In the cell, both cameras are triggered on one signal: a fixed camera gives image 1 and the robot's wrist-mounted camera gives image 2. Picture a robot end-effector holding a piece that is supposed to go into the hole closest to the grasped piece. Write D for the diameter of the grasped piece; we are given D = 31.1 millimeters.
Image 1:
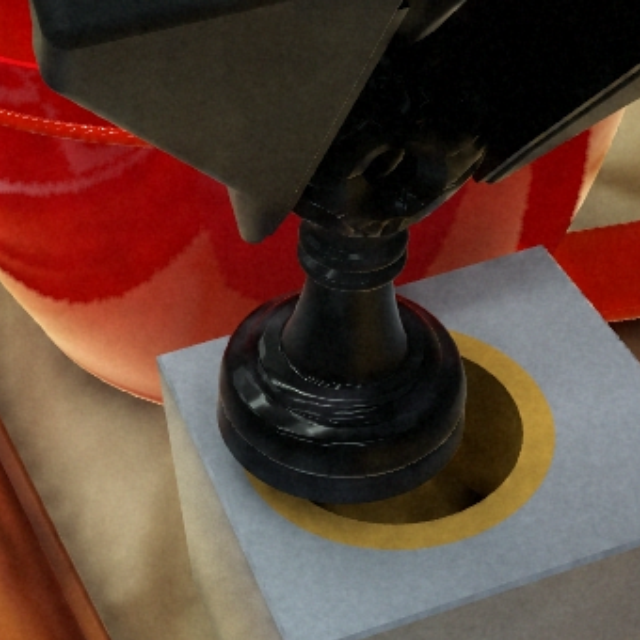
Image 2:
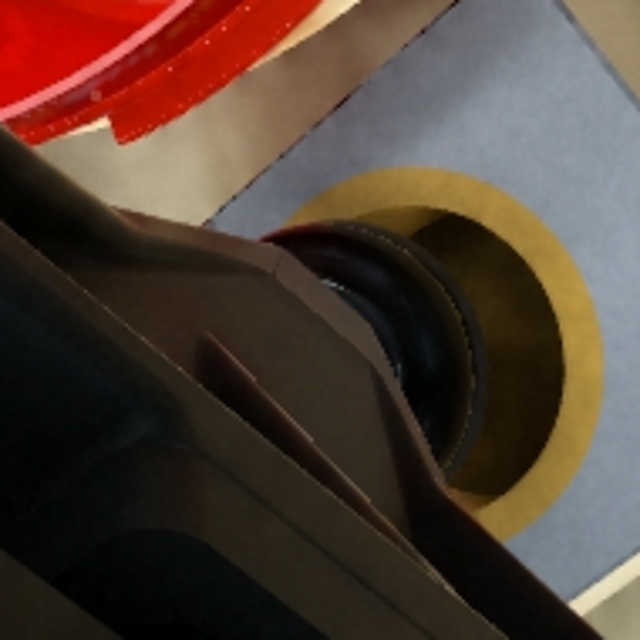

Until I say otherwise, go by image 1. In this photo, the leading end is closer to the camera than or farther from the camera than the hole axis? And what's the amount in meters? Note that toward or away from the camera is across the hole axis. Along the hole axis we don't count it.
0.0010 m farther

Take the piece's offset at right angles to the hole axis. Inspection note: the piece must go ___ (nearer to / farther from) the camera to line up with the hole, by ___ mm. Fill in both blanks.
Nearer to, 1.0 mm

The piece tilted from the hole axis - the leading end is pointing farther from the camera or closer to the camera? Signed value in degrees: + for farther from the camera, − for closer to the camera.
1

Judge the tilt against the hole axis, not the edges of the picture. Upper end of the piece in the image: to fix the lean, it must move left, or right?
left

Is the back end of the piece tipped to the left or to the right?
right
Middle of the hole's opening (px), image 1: [394, 428]
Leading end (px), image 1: [340, 412]
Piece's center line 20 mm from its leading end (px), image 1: [347, 293]
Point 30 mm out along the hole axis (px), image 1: [391, 240]
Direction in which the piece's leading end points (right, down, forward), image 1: [0.02, 0.71, 0.70]
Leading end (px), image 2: [339, 374]
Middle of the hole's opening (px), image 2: [410, 365]
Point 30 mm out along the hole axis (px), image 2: [285, 385]
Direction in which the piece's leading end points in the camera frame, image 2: [0.39, -0.05, 0.92]
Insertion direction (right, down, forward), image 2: [0.47, -0.05, 0.88]
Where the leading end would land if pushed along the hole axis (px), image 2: [348, 373]
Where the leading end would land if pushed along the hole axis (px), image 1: [340, 423]

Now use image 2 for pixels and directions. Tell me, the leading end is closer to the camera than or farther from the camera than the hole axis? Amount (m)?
0.0068 m farther

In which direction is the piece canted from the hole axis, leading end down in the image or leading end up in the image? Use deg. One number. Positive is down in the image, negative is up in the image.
-1
